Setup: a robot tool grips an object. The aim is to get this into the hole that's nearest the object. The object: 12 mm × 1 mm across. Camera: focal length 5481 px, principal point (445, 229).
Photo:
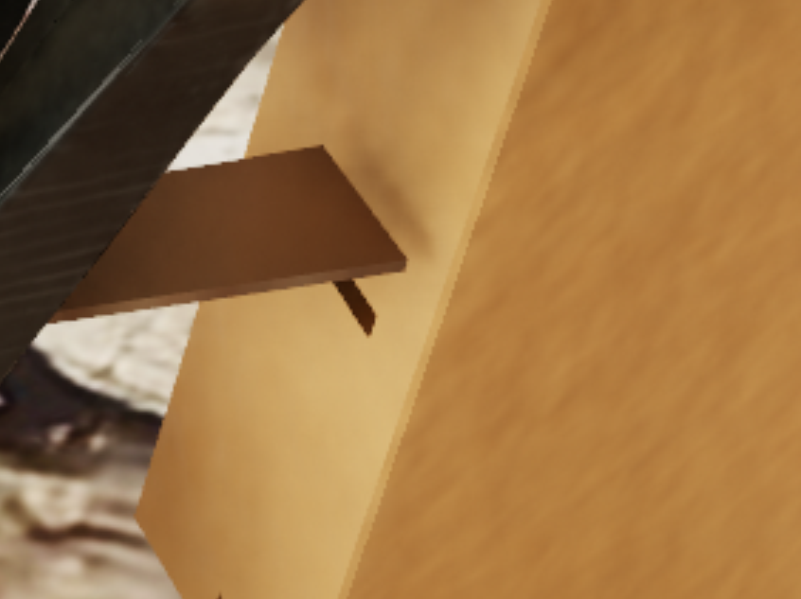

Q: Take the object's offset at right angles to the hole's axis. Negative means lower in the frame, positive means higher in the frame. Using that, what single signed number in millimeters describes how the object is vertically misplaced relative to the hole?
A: +3.3 mm

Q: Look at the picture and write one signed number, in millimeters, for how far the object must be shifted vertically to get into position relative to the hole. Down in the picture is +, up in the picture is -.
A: +3.3 mm

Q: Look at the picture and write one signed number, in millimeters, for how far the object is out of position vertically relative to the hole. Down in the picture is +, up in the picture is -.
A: -3.3 mm

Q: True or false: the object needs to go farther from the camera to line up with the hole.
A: True

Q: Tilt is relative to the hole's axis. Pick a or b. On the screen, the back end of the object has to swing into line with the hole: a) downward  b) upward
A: b
